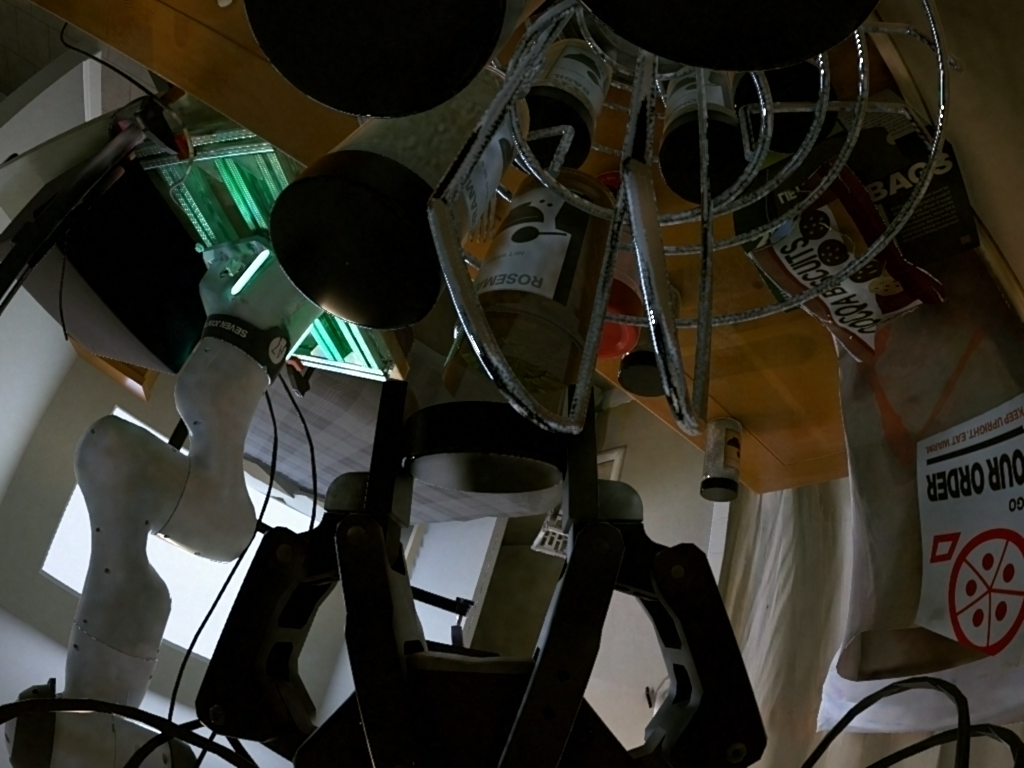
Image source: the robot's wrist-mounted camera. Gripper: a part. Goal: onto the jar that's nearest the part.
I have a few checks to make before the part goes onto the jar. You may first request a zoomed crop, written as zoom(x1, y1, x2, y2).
zoom(290, 230, 590, 530)
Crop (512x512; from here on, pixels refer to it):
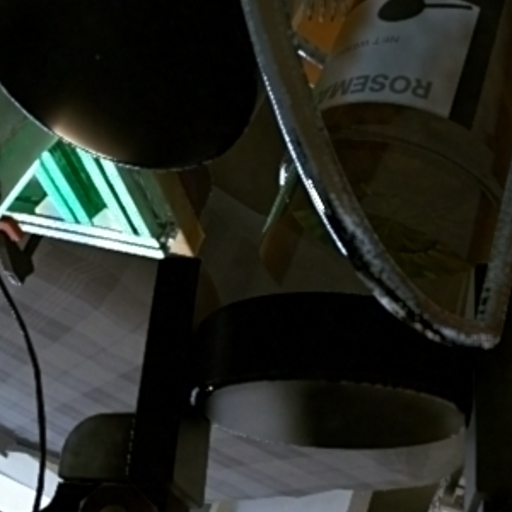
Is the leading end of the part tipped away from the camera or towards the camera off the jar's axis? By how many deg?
4° towards
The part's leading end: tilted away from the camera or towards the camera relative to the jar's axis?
towards
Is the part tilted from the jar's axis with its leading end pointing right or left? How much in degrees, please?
14° left
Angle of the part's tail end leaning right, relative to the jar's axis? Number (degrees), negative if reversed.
+14
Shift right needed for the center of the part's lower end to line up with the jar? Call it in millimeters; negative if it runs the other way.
+2
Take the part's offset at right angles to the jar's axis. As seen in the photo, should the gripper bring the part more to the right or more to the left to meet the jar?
It should bring it more to the right.
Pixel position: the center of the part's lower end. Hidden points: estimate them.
[336, 345]
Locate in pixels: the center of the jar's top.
[390, 220]
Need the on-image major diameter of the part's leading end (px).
278
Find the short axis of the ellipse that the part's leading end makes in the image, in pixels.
94
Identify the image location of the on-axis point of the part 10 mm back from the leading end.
[333, 405]
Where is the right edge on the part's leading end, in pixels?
[471, 356]
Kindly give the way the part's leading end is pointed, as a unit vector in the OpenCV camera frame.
[0.03, -0.90, 0.43]
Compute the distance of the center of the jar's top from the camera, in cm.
14.7 cm
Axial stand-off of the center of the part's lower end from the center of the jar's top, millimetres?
26 mm
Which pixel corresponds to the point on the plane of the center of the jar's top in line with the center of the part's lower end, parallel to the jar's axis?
[379, 217]
